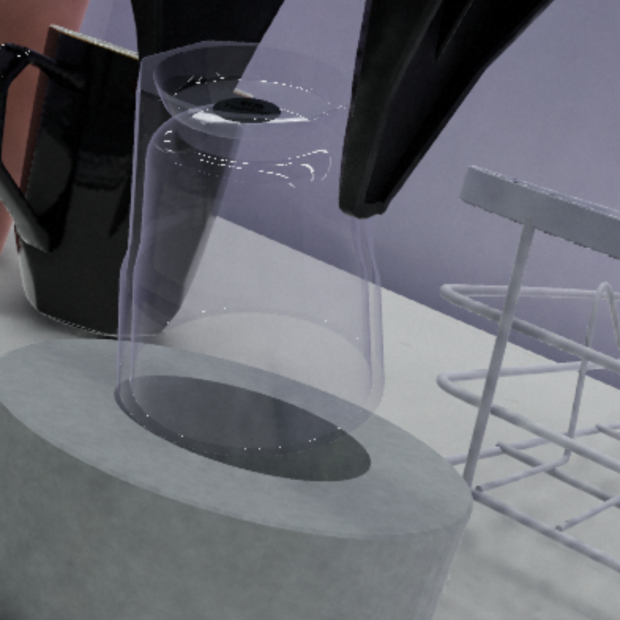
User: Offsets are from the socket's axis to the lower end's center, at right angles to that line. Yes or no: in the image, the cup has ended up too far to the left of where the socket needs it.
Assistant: Yes

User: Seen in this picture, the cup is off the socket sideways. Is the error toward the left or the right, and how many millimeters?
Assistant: Toward the left, 1.9 mm

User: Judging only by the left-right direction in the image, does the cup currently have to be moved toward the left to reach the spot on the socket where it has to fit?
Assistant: No

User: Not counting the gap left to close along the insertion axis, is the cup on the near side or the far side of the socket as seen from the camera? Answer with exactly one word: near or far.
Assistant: near

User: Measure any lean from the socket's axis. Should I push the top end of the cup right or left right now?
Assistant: Right

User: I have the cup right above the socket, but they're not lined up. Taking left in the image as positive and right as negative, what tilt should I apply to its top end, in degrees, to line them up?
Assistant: -14°

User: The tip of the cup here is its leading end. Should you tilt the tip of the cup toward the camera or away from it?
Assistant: toward

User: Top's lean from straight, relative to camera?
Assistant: 21° toward the camera.
